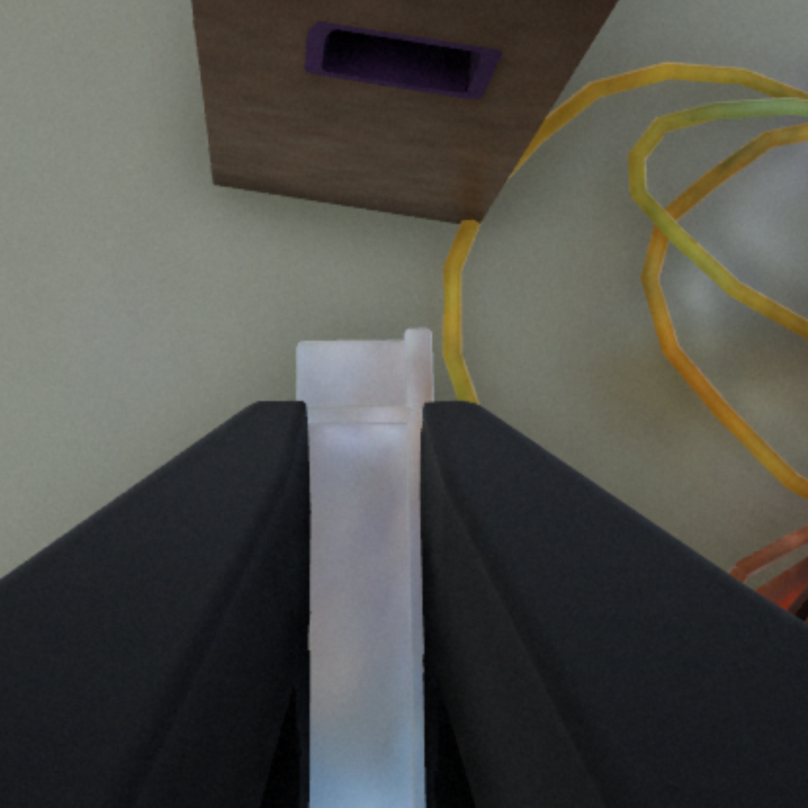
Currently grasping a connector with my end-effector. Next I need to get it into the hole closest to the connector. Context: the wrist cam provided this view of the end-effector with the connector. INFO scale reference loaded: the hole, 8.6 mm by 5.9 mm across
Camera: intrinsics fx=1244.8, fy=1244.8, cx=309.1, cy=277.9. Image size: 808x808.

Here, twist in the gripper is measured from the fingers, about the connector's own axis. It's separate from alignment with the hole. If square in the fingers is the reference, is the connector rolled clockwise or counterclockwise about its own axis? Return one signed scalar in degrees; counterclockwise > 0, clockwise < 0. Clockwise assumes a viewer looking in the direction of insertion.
1.0

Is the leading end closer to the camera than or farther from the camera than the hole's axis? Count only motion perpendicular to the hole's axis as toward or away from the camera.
Farther

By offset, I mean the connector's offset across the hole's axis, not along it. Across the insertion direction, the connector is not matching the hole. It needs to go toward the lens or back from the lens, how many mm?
Toward the lens, 4.3 mm.

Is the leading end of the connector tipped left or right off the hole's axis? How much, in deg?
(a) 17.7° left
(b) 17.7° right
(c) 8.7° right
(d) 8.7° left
d

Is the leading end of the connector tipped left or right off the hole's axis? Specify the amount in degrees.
Left, 8.7°

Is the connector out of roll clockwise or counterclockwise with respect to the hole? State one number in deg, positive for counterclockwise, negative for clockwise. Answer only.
5.6
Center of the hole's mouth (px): [398, 62]
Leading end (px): [364, 336]
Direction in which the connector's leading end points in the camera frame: [0.00, -0.97, 0.24]
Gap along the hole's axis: 15.0 mm
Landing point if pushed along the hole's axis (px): [400, 92]
